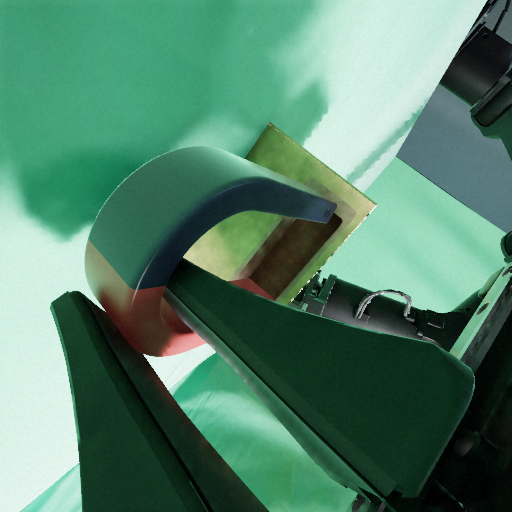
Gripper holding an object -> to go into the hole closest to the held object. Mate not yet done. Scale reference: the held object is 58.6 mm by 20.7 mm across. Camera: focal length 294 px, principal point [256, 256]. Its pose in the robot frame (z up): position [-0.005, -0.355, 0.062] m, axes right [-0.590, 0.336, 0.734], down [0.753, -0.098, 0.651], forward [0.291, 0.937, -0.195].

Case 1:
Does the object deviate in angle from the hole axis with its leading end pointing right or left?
Right

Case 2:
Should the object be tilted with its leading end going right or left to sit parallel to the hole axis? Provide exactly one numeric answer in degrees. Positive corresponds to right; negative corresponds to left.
-14

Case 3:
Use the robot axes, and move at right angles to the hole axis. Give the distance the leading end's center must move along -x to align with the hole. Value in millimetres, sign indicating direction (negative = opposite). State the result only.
-4

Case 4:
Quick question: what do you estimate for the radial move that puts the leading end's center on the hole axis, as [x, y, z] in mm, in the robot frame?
[3.8, 0.0, -1.1]

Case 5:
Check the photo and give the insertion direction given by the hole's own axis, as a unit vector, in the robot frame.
[0.00, 1.00, 0.00]

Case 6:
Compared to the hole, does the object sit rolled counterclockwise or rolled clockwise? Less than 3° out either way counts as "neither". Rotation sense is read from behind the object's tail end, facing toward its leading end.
Counterclockwise

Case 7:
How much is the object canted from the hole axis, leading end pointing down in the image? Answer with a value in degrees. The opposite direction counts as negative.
3

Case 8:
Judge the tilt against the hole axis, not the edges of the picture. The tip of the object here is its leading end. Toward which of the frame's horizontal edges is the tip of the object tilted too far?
Toward the bottom edge

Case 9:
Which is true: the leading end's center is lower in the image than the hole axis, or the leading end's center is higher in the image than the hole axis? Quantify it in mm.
2 mm higher

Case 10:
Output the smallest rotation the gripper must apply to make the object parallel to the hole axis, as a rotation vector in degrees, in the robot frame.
[-13, 0, -6]

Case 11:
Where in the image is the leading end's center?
[284, 253]

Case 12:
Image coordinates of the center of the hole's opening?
[282, 256]

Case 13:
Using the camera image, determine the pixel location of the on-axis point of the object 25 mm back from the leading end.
[252, 254]

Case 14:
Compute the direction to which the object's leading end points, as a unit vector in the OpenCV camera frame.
[0.55, -0.03, 0.83]

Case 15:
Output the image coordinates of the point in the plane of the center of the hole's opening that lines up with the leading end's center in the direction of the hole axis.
[289, 251]

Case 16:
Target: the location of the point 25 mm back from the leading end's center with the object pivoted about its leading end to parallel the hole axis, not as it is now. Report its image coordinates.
[267, 259]
